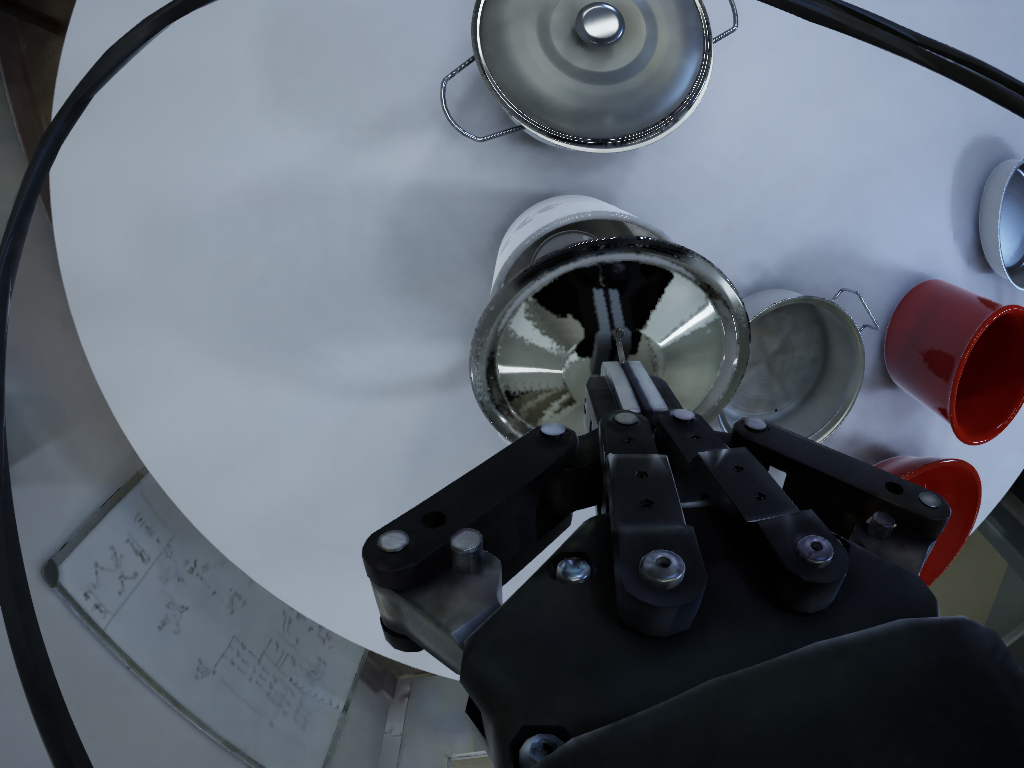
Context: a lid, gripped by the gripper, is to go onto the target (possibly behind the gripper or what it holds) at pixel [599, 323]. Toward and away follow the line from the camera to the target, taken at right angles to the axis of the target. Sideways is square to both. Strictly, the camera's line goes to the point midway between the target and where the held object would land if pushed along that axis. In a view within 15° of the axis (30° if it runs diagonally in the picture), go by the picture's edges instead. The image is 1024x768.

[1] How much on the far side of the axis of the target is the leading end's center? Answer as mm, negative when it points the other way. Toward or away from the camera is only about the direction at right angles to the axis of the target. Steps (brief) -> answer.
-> Leading end at (613, 365), target at (599, 323)
Gap along the axis ≈ 11.7 mm
Pushed straight on, it lands at (607, 353)
Its miss has a component of 30.3 px further from the camera
Scale that way ≈ 2.56 px/mm
Offset = 30.3 / 2.56 = 11.8 mm
Answer: 11.8

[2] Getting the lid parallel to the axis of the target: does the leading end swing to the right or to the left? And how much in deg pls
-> left, 7 degrees

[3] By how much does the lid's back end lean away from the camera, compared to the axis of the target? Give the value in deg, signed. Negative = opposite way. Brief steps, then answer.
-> If it were straight, the lid would be seen about 25° from end-on
It's seen about 39° from end-on
Its back end leans 39 - 25 = 14° further from the camera, so its leading end points nearer to the camera
Answer: 14
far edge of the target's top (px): (640, 412)
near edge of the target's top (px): (549, 222)
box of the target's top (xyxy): [487, 211, 705, 422]
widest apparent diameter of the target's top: 220 px
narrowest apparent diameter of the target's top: 209 px
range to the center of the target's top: 18.5 cm
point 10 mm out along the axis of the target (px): (604, 332)
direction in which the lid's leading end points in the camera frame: [0.00, -0.64, 0.77]
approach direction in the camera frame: [0.01, -0.41, 0.91]
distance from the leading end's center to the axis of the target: 12.0 mm
